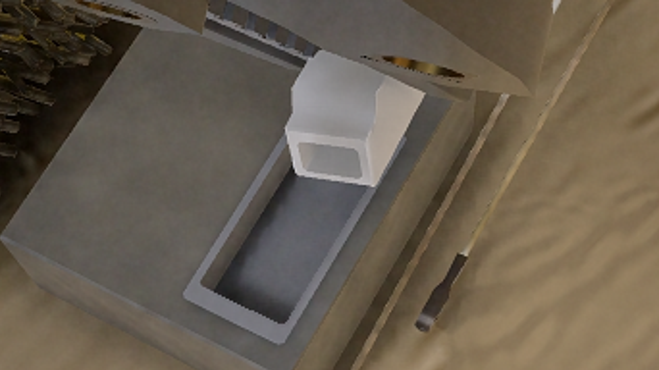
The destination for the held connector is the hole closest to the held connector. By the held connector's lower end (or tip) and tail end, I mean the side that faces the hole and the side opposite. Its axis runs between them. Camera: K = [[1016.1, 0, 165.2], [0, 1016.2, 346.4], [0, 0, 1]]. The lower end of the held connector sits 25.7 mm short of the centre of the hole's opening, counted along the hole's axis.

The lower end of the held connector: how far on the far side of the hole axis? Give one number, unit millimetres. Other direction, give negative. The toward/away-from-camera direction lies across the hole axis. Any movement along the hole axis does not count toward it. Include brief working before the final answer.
Lower end at (377, 105), hole at (295, 216)
Gap along the axis ≈ 25.7 mm
Pushed straight in, it lands at (383, 211)
Its miss has a component of 9.1 px closer to the camera
Scale that way ≈ 6.19 px/mm
Offset = 9.1 / 6.19 = 1.5 mm
Answer: -1.5
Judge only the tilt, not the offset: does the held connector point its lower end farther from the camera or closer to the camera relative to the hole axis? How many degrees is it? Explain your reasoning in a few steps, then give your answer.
If it were straight, the held connector would be seen about 34° from end-on
It's seen about 52° from end-on
Its tail end leans 52 - 34 = 18° farther from the camera, so its lower end points closer to the camera
Answer: 18 degrees closer
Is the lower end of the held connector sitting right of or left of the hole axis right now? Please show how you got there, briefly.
Lower end at (377, 105), hole at (295, 216)
Gap along the axis ≈ 25.7 mm
Pushed straight in, it lands at (383, 211)
Its miss has a component of 88.5 px right
Scale that way ≈ 7.15 px/mm
Offset = 88.5 / 7.15 = 12.4 mm
Answer: Right
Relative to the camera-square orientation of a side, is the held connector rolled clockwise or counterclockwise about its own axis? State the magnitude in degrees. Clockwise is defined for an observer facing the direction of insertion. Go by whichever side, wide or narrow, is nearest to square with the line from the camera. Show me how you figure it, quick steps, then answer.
Across its lower end, its midline runs from (338, 101) to (418, 110)
Square to the camera, that would run from (335, 114) to (420, 97)
So it's rolled about 26° clockwise
Answer: 26 degrees clockwise
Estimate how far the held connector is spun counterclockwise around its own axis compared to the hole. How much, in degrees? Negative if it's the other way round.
8
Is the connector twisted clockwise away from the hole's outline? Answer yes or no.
No
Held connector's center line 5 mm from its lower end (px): (372, 71)
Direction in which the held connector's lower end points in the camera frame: [0.27, 0.62, 0.74]
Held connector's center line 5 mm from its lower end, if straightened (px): (376, 80)
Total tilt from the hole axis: 18 degrees
